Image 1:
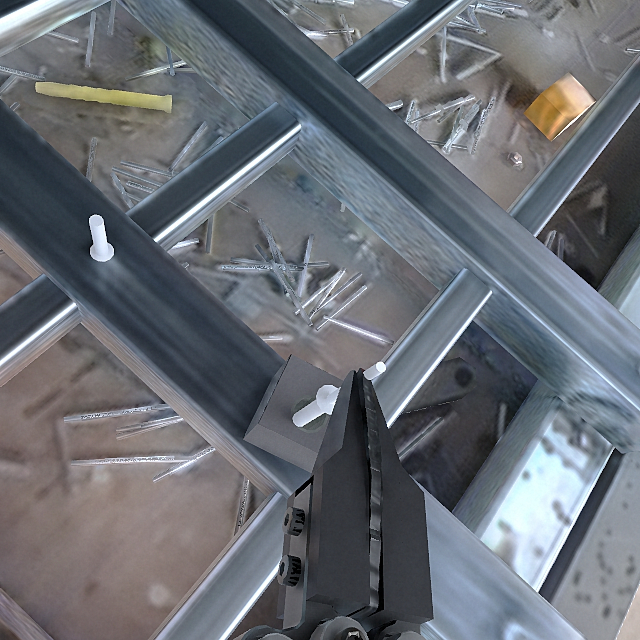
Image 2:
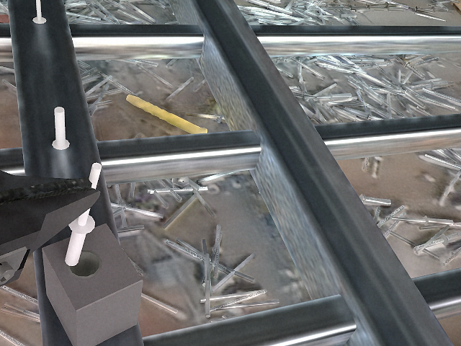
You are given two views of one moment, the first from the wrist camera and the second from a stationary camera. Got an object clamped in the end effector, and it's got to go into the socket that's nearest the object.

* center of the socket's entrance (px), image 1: (309, 413)
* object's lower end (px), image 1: (299, 419)
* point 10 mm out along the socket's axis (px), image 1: (317, 407)
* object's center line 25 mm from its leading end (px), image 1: (331, 398)
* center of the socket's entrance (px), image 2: (84, 264)
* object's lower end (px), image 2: (71, 260)
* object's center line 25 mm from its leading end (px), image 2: (82, 221)
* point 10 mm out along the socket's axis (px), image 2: (84, 248)
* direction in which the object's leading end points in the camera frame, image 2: [-0.35, 0.65, 0.68]
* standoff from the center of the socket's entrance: 1.6 mm
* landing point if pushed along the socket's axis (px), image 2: (71, 262)
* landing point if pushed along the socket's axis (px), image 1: (298, 420)

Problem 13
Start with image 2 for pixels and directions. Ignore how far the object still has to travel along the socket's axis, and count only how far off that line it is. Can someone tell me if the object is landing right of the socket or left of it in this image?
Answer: It's landing left of it.

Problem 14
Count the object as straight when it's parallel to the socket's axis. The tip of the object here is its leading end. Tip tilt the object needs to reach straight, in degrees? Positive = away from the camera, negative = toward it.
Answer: -3°

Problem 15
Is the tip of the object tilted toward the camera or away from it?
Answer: away

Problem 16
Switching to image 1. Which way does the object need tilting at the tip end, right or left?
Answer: Right

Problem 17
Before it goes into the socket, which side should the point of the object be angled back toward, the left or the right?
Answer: It should be angled back toward the right.
